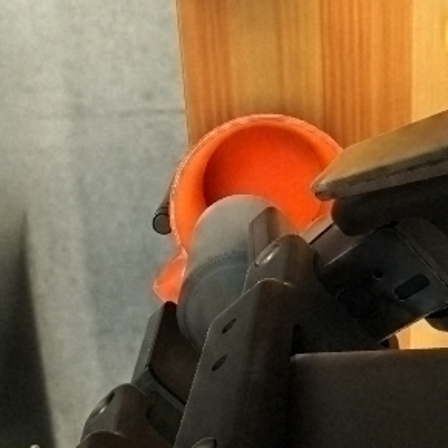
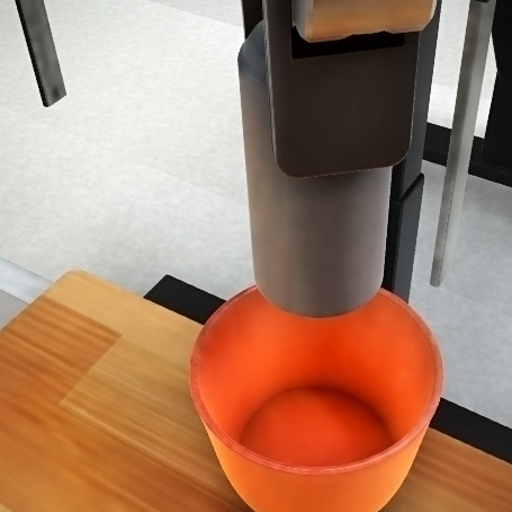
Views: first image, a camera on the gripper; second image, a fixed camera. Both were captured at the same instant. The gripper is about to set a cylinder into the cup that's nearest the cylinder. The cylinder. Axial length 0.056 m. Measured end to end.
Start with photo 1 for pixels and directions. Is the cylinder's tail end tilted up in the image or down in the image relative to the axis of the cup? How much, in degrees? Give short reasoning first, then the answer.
Leading end at (243, 244)
30 mm back along its center line: (243, 279)
If it were straight, that would be at (244, 278)
The difference has a component of 0.8 px down in the image
At about 3.98 px/mm, that's 0.8 / 3.98 = 0.2 mm
Its tail end leans asin(0.2 / 30) = 0° that way
Answer: 0°

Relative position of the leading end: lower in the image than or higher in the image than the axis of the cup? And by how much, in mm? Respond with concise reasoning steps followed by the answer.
Leading end at (243, 244), cup at (267, 213)
Gap along the axis ≈ 20.3 mm
Pushed straight in, it lands at (243, 225)
Its miss has a component of 11.9 px down in the image
Scale that way ≈ 3.25 px/mm
Offset = 11.9 / 3.25 = 3.7 mm
Answer: lower, 3.7 mm

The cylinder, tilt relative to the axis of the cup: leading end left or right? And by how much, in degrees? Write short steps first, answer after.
Leading end at (243, 244)
30 mm back along its center line: (243, 279)
If it were straight, that would be at (244, 278)
The difference has a component of 1.2 px left
At about 4.21 px/mm, that's 1.2 / 4.21 = 0.3 mm
Its tail end leans asin(0.3 / 30) = 1° that way, so its leading end points right
Answer: right, 1°
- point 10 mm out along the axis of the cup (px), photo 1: (268, 221)
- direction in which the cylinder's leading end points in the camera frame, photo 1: [-0.06, -0.34, 0.94]
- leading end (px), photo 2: (318, 272)
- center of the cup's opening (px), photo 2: (315, 360)
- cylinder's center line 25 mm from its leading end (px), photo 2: (318, 179)
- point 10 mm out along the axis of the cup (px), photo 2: (315, 331)
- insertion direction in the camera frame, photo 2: [0.03, 0.71, 0.70]
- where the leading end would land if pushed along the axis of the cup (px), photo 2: (318, 333)
